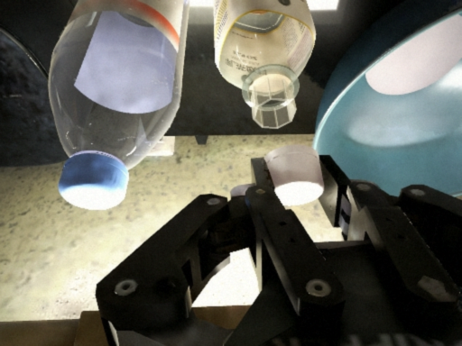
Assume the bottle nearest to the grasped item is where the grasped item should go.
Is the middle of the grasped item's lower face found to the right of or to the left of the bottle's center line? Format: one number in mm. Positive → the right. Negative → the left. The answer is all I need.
4.3

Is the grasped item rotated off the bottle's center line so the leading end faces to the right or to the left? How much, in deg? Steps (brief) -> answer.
Leading end at [290, 160]
10 mm back along its center line: [292, 177]
If it were straight, that would be at [292, 176]
The difference has a component of 0.2 px to the left
At about 2.01 px/mm, that's 0.2 / 2.01 = 0.1 mm
Its back end leans asin(0.1 / 10) = 1° that way, so its leading end points to the right
Final answer: 1° right

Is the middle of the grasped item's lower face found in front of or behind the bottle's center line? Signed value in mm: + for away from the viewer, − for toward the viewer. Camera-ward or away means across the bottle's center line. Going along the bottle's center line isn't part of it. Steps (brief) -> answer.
Leading end at [290, 160], bottle at [274, 114]
Gap along the axis ≈ 24.2 mm
Pushed straight on, it lands at [284, 126]
Its miss has a component of 13.9 px away from the viewer
Scale that way ≈ 1.25 px/mm
Offset = 13.9 / 1.25 = 11.1 mm
Final answer: 11.1

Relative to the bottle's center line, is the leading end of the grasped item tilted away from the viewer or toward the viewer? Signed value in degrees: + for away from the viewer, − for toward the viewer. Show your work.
Leading end at [290, 160]
10 mm back along its center line: [292, 177]
If it were straight, that would be at [292, 176]
The difference has a component of 0.8 px away from the viewer
At about 1.08 px/mm, that's 0.8 / 1.08 = 0.7 mm
Its back end leans asin(0.7 / 10) = 4° that way, so its leading end points toward the viewer
Final answer: -4
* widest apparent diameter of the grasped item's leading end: 57 px
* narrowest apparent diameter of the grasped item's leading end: 29 px
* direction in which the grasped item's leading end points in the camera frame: [-0.04, -0.86, 0.51]
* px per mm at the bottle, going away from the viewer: 1.3
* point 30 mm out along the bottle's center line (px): [281, 158]
